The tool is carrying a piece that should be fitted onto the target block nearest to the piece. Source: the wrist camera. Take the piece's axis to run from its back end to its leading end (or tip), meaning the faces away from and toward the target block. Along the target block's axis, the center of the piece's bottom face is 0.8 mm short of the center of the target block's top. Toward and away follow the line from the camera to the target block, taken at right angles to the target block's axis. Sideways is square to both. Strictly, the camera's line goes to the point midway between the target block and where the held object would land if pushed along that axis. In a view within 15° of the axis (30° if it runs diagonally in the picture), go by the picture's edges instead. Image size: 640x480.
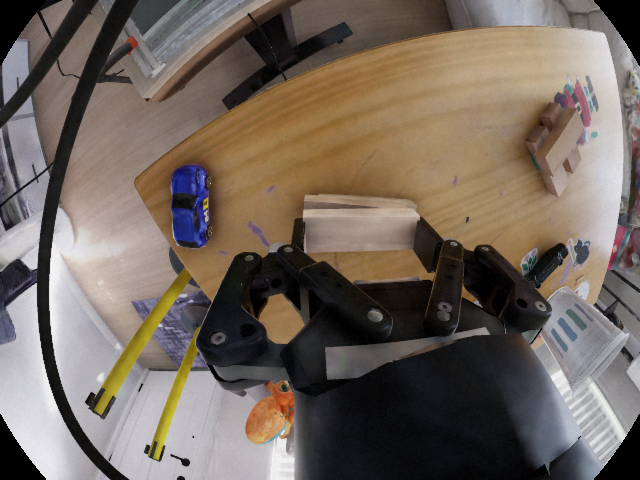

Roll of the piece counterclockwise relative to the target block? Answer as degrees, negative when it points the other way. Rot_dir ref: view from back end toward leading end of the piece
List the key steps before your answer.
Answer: Across its leading end, its midline runs from [303, 226] to [410, 224]
Matched to the target block, that would run from [303, 220] to [409, 229]
So it's rolled about 6° counterclockwise
So: 6
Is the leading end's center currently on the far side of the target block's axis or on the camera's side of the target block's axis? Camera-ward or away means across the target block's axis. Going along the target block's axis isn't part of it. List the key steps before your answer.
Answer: Leading end at [359, 225], target block at [357, 222]
Gap along the axis ≈ 0.8 mm
Pushed straight on, it lands at [358, 224]
Its miss has a component of 2.7 px away from the camera
Scale that way ≈ 1.33 px/mm
Offset = 2.7 / 1.33 = 2.0 mm
So: Far side
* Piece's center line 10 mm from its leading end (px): [361, 231]
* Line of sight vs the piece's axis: 26°
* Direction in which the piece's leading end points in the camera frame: [-0.03, -0.46, 0.89]
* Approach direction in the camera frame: [-0.02, -0.44, 0.90]
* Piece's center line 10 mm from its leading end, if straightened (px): [361, 231]
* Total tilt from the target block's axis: 2°
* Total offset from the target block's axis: 2.0 mm
